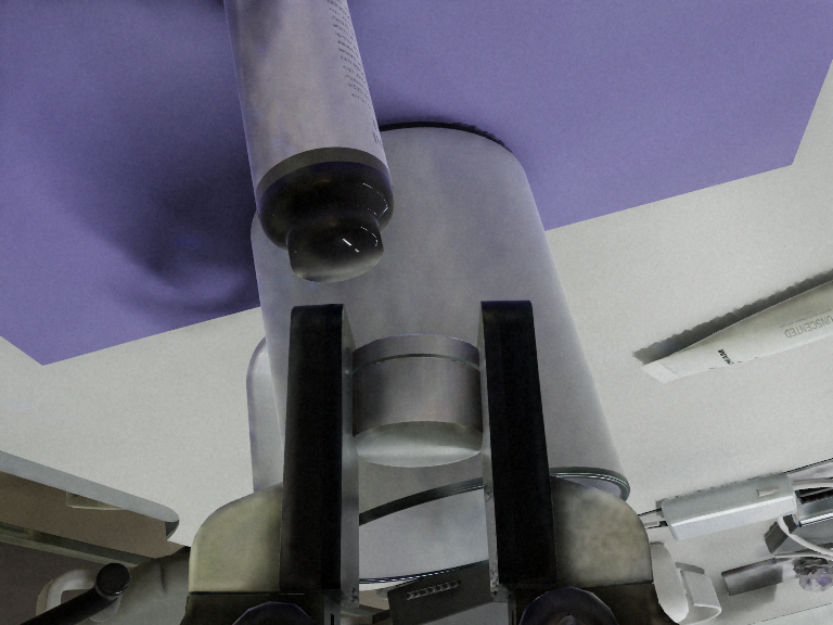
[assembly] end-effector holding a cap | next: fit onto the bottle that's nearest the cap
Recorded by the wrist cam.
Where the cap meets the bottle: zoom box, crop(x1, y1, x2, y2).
crop(180, 140, 590, 550)
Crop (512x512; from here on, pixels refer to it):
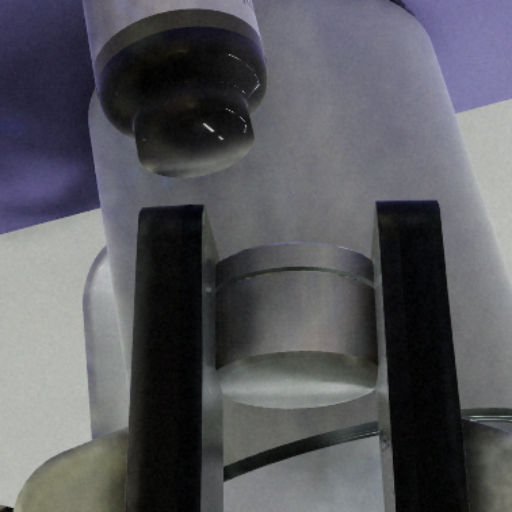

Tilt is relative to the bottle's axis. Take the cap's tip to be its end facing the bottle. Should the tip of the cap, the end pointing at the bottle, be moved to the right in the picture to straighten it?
No

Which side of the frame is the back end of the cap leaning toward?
Left

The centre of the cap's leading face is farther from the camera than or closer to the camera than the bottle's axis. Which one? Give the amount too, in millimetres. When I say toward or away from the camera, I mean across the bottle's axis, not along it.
4 mm closer

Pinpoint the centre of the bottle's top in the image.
(196, 146)

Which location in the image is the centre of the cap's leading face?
(293, 278)

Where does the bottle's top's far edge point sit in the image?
(204, 175)

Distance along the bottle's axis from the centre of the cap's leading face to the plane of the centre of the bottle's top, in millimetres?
24 mm

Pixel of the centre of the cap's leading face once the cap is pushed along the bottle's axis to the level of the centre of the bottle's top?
(256, 117)

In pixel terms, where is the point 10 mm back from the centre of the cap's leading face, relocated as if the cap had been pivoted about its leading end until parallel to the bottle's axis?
(311, 353)

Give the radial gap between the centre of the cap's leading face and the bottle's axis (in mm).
10
